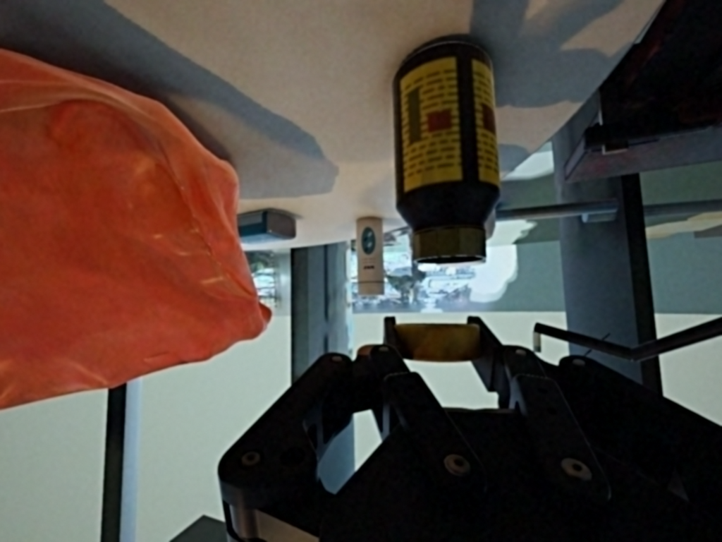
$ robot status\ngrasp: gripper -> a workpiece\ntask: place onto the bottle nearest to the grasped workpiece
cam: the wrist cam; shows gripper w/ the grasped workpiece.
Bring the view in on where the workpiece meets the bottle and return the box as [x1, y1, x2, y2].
[320, 220, 520, 420]
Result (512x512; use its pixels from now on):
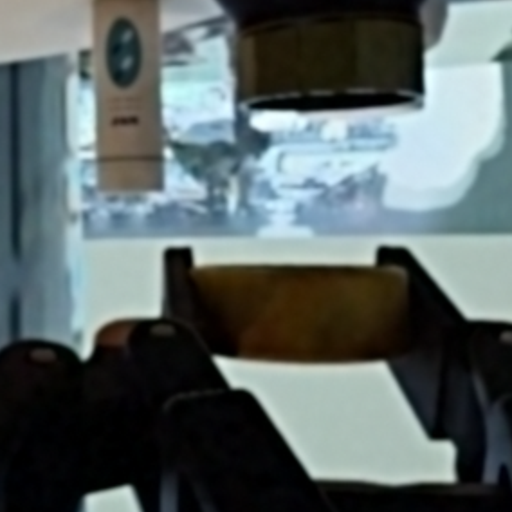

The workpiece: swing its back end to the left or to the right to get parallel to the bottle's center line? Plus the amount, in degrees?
0.9° right

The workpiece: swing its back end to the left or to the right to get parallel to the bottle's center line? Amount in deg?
0.9° right
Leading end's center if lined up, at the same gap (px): [337, 264]
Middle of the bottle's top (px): [329, 104]
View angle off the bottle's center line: 83.7°
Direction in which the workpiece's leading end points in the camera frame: [0.01, -0.99, 0.15]

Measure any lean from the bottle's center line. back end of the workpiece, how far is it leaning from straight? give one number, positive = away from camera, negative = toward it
-3.7°

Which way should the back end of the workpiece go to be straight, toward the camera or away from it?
Away from the camera, by 3.7°.

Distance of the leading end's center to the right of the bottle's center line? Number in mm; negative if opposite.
-8.3

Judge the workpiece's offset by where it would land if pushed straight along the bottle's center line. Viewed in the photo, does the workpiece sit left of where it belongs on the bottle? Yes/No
Yes
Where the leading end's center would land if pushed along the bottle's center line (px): [286, 106]
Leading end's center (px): [293, 264]
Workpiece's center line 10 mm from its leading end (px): [294, 316]
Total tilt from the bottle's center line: 3.8°
